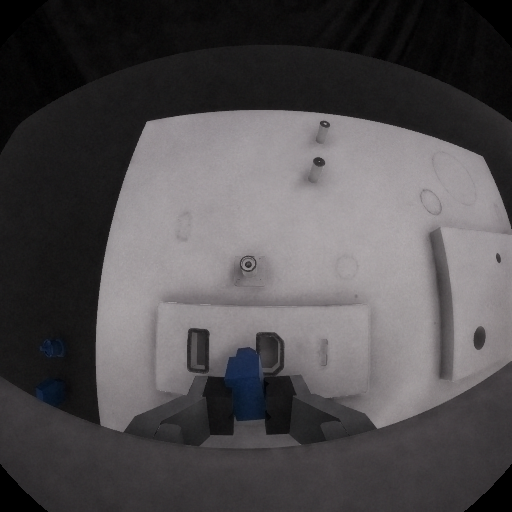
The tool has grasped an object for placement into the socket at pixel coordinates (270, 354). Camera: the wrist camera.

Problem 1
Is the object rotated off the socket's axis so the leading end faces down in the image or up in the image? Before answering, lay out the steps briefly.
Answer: Leading end at (250, 363)
20 mm back along its center line: (247, 389)
If it were straight, that would be at (247, 373)
The difference has a component of 17.1 px down in the image
At about 2.45 px/mm, that's 17.1 / 2.45 = 7.0 mm
Its back end leans asin(7.0 / 20) = 20° that way, so its leading end points up in the image
Answer: up

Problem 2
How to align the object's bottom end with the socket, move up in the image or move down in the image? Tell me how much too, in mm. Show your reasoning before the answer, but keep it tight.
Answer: Leading end at (250, 363), socket at (270, 354)
Gap along the axis ≈ 11.0 mm
Pushed straight in, it lands at (251, 359)
Its miss has a component of 5.0 px down in the image
Scale that way ≈ 1.9 px/mm
Offset = 5.0 / 1.9 = 2.6 mm
Answer: 2.6 mm up

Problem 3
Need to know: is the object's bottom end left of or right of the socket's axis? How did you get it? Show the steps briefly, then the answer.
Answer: Leading end at (250, 363), socket at (270, 354)
Gap along the axis ≈ 11.0 mm
Pushed straight in, it lands at (251, 359)
Its miss has a component of 18.8 px left
Scale that way ≈ 1.99 px/mm
Offset = 18.8 / 1.99 = 9.4 mm
Answer: left

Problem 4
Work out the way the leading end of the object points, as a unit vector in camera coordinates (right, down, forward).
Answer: [0.04, -0.07, 1.00]

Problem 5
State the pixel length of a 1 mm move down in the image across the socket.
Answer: 1.9

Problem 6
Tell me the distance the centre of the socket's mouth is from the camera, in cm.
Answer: 11.8 cm
